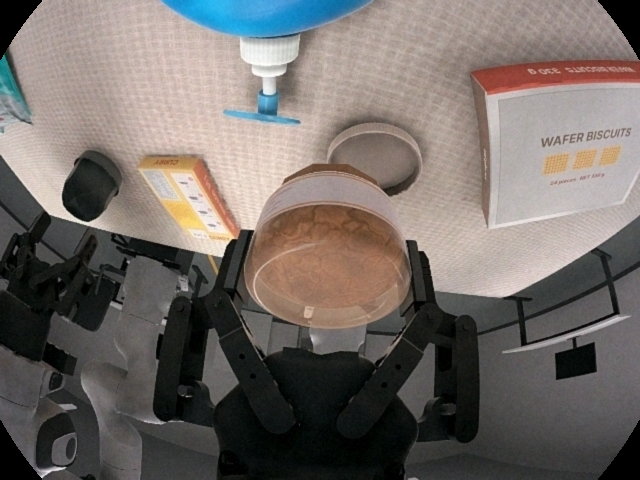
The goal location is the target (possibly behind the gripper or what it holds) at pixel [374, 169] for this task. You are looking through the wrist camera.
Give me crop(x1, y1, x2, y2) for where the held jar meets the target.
crop(160, 0, 490, 330)
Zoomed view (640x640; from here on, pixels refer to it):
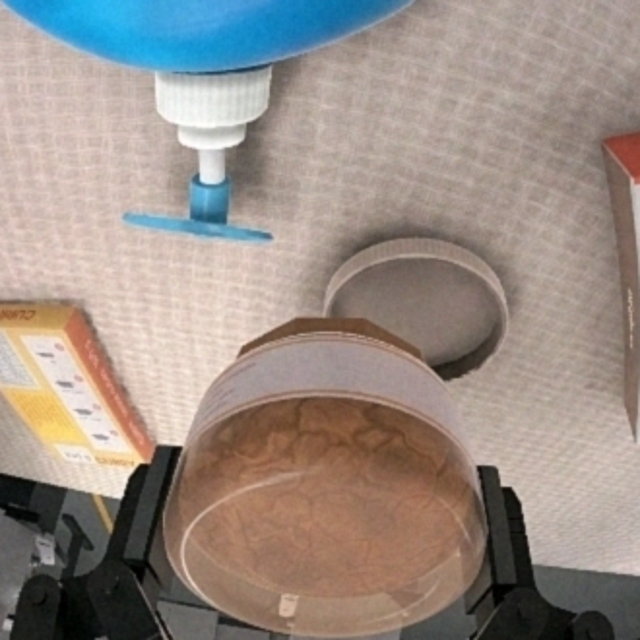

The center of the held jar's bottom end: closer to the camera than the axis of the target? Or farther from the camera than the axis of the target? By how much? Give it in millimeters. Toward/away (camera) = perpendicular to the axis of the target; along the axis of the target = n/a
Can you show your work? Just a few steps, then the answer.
Leading end at [330, 415], target at [416, 329]
Gap along the axis ≈ 62.6 mm
Pushed straight in, it lands at [342, 294]
Its miss has a component of 32.8 px closer to the camera
Scale that way ≈ 1.71 px/mm
Offset = 32.8 / 1.71 = 19.2 mm
Answer: Closer, 19.2 mm

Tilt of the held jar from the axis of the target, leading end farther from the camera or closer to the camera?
Farther

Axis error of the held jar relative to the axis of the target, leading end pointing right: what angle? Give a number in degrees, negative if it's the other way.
-4
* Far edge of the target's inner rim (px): [410, 384]
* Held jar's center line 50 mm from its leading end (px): [323, 535]
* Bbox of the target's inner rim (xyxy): [329, 258, 502, 384]
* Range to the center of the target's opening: 22.0 cm
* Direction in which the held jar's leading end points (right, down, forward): [0.06, -0.70, 0.71]
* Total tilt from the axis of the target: 16°
